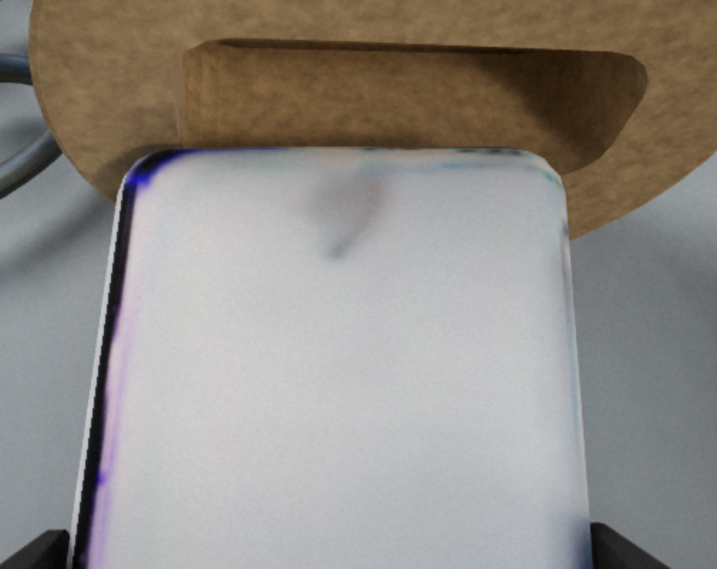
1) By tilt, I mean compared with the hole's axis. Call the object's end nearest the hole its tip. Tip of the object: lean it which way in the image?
Left

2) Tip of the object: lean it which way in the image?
Left

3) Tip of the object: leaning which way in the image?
Right

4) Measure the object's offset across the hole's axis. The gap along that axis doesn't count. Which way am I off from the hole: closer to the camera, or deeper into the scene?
Deeper into the scene.

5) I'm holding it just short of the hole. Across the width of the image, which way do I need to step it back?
To the right.

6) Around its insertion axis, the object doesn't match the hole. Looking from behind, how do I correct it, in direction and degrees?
Clockwise by 9°

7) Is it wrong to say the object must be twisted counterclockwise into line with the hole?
Yes

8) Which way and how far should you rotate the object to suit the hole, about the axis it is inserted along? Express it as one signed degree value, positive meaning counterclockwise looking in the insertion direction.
-9°

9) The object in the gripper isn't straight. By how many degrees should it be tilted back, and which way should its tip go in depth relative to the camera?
7°, tip away from the camera

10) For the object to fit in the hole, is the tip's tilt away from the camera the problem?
No
